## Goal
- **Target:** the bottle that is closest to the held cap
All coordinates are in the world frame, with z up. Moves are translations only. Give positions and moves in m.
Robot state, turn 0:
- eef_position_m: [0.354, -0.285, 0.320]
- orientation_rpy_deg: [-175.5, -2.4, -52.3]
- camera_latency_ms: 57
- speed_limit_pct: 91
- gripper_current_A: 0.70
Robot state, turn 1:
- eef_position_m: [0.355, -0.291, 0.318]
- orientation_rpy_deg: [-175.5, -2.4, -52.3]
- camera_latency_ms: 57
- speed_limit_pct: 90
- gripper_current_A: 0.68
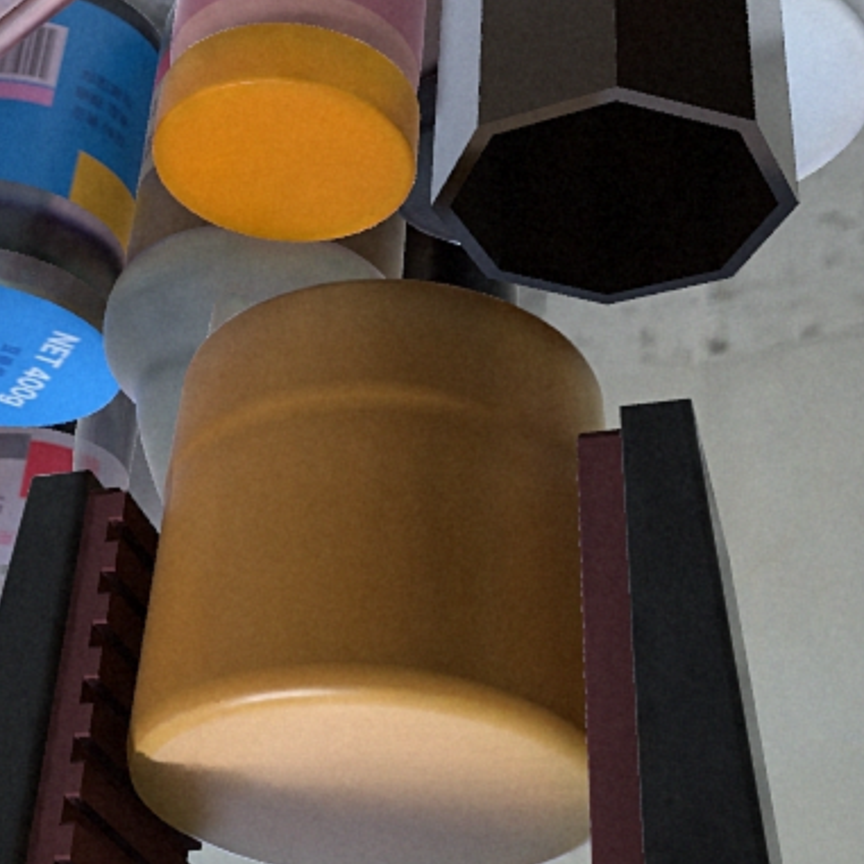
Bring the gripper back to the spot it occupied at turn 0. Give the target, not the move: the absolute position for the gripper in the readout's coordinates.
[0.354, -0.285, 0.320]
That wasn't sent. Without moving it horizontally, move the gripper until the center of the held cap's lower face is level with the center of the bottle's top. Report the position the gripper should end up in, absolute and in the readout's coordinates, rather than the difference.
[0.355, -0.291, 0.303]
